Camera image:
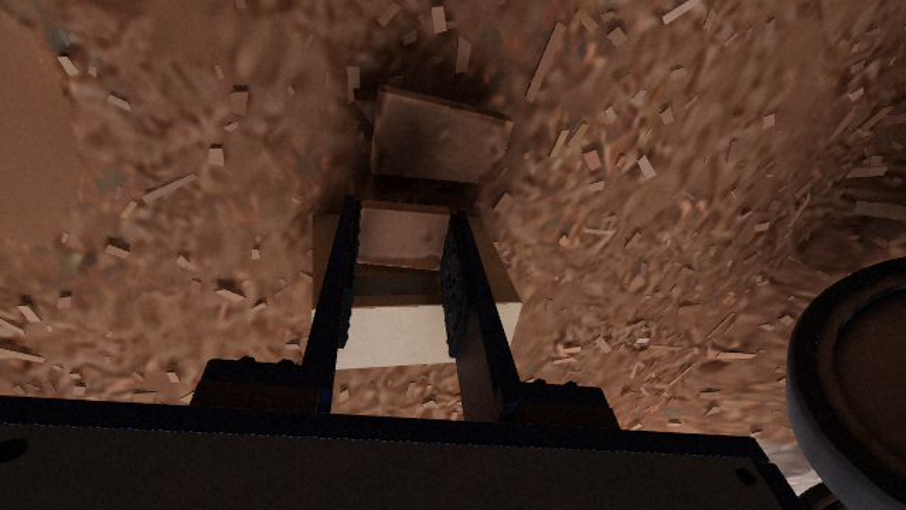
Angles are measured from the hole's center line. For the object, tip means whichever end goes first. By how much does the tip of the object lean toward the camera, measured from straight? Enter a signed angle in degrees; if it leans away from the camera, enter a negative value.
9°
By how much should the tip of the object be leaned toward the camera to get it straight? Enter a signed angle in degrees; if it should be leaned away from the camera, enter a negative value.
-9°
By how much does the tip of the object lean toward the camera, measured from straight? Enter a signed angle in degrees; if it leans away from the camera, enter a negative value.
9°
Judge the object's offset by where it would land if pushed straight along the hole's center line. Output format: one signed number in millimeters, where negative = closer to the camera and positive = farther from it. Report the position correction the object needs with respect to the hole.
-2.2
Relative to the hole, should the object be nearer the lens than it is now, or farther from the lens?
Nearer
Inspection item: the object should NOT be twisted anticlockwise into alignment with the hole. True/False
False
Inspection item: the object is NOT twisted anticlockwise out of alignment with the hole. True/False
True
